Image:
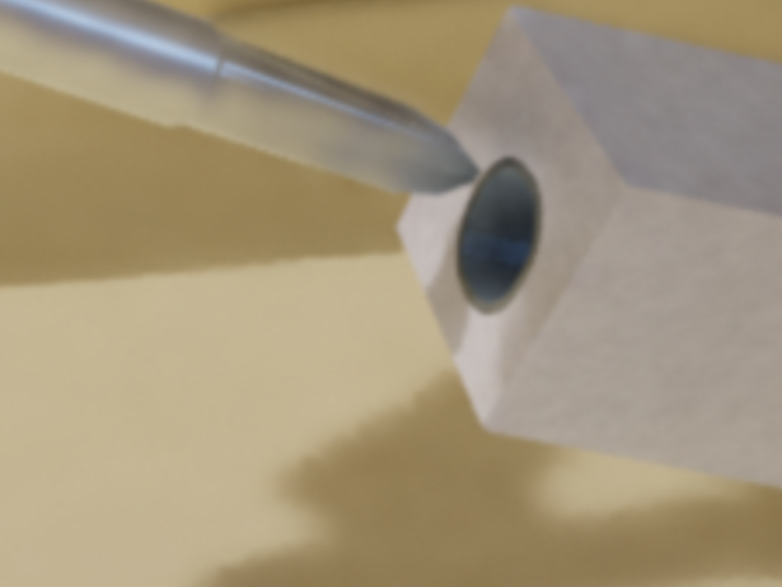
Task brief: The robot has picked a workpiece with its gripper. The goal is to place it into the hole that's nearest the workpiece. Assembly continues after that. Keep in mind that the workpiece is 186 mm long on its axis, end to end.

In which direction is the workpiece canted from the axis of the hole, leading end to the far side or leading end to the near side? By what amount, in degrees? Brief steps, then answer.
If it were straight, the workpiece would be seen about 63° from end-on
It's seen about 52° from end-on
Its rear end leans 63 - 52 = 11° to the near side, so its leading end points to the far side
=> far side, 11°
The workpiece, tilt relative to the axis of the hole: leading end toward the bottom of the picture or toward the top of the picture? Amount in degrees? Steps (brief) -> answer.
Leading end at [474, 173]
30 mm back along its center line: [67, 30]
If it were straight, that would be at [22, 79]
The difference has a component of 52.9 px toward the top of the picture
At about 16.54 px/mm, that's 52.9 / 16.54 = 3.2 mm
Its rear end leans asin(3.2 / 30) = 6° that way, so its leading end points toward the bottom of the picture
=> down, 6°
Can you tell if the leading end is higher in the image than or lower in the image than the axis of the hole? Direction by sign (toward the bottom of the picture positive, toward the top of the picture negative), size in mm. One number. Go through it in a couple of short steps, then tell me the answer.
Leading end at [474, 173], hole at [497, 235]
Gap along the axis ≈ 1.3 mm
Pushed straight in, it lands at [493, 177]
Its miss has a component of 55.7 px toward the top of the picture
Scale that way ≈ 15.71 px/mm
Offset = 55.7 / 15.71 = 3.5 mm
=> -3.5
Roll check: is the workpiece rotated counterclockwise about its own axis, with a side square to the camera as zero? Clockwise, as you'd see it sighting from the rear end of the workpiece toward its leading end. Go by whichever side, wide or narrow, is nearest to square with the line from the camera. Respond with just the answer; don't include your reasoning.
no
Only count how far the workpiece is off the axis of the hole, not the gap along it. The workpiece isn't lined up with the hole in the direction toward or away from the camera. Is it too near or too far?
Too far
